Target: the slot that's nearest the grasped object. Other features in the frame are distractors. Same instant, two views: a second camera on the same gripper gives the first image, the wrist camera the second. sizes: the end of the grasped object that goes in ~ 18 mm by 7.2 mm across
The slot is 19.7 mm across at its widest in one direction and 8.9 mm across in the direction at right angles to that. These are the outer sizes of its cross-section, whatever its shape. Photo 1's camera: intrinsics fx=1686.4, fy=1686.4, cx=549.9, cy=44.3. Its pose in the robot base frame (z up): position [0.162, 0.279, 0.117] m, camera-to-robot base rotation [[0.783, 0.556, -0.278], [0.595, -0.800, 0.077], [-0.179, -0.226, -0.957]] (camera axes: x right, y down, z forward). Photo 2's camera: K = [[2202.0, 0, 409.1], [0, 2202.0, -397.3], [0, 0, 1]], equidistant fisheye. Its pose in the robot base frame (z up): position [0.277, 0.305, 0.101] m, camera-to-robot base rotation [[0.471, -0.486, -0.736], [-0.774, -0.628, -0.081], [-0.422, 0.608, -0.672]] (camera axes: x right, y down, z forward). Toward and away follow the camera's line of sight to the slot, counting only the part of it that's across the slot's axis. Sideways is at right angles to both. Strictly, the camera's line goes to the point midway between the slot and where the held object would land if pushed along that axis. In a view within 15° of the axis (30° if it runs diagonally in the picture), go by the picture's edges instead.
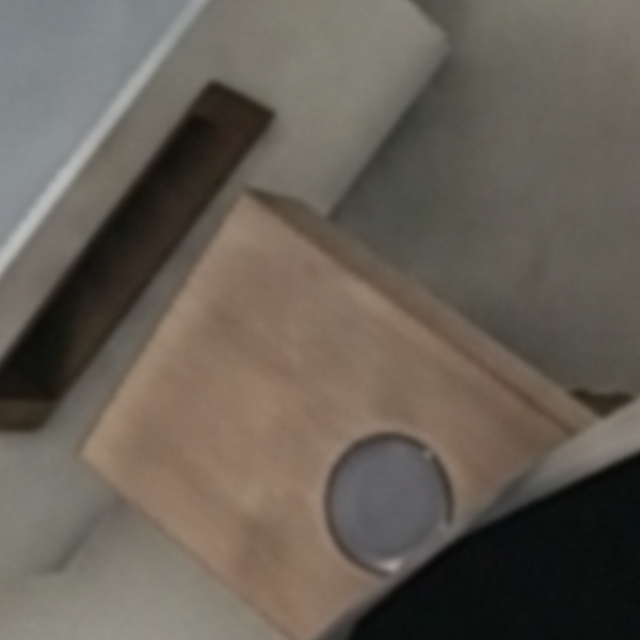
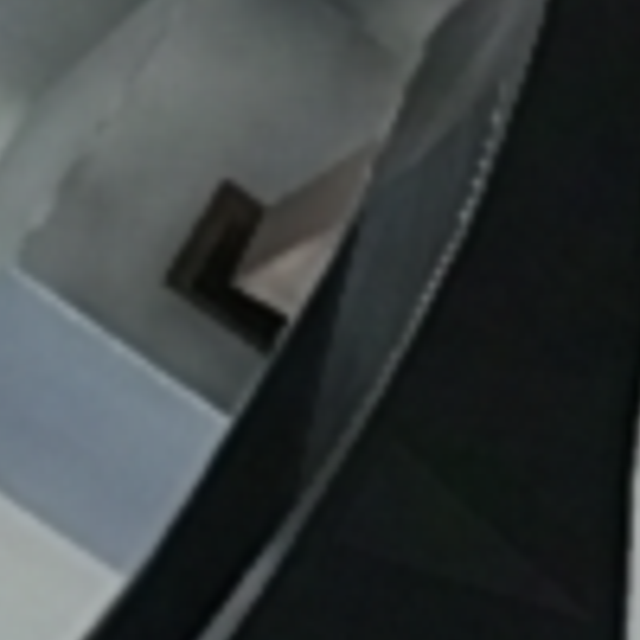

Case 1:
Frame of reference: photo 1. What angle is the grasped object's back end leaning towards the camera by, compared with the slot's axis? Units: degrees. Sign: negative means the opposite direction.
5
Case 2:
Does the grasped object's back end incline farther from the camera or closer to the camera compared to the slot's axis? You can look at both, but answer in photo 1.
closer
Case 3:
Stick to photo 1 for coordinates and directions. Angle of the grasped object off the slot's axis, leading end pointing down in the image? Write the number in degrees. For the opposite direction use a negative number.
2
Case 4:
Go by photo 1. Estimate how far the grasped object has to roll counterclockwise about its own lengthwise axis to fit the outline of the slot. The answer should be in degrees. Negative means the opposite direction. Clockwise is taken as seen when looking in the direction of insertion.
-5
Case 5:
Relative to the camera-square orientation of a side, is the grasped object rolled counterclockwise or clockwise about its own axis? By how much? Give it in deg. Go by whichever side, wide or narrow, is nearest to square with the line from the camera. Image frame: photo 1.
counterclockwise, 16 deg
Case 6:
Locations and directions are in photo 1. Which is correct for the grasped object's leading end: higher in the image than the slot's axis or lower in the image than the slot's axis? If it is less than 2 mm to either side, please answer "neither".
neither
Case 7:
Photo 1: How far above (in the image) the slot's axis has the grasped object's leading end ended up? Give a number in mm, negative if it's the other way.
-0.2
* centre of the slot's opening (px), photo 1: (121, 262)
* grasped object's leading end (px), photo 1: (187, 321)
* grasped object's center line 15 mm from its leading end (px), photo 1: (386, 476)
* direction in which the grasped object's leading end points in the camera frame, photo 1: [-0.79, -0.50, 0.35]
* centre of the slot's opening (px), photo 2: (313, 314)
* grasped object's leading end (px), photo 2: (346, 300)
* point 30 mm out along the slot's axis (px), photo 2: (505, 216)
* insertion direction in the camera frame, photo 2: [-0.47, 0.49, 0.74]
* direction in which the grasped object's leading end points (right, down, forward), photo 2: [-0.40, 0.46, 0.79]
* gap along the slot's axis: 5.5 mm
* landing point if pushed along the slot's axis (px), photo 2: (315, 316)
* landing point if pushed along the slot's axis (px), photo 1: (119, 265)
